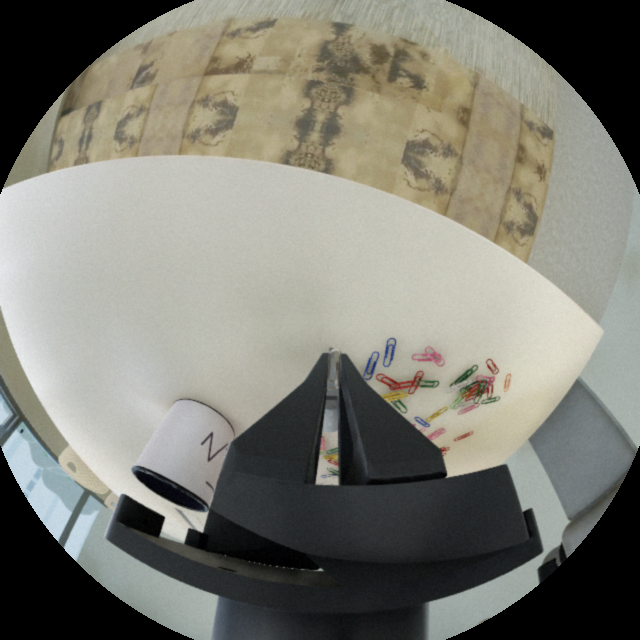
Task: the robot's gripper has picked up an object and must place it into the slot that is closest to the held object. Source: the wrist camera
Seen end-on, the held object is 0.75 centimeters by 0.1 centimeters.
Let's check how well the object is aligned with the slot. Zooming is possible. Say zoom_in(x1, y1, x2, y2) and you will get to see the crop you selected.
zoom_in(280, 350, 380, 450)
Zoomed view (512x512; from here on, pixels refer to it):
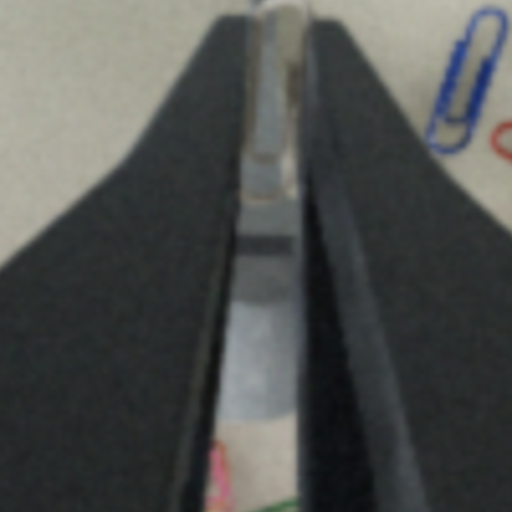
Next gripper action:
Twist the object 15 degrees clockwise, as seen from its back end. Then guide it straight in.
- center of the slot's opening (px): (258, 245)
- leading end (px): (263, 202)
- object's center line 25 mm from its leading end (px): (278, 13)
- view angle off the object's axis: 47 degrees
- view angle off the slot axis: 45 degrees
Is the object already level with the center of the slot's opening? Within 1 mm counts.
no
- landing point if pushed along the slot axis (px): (259, 250)
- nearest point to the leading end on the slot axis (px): (261, 197)
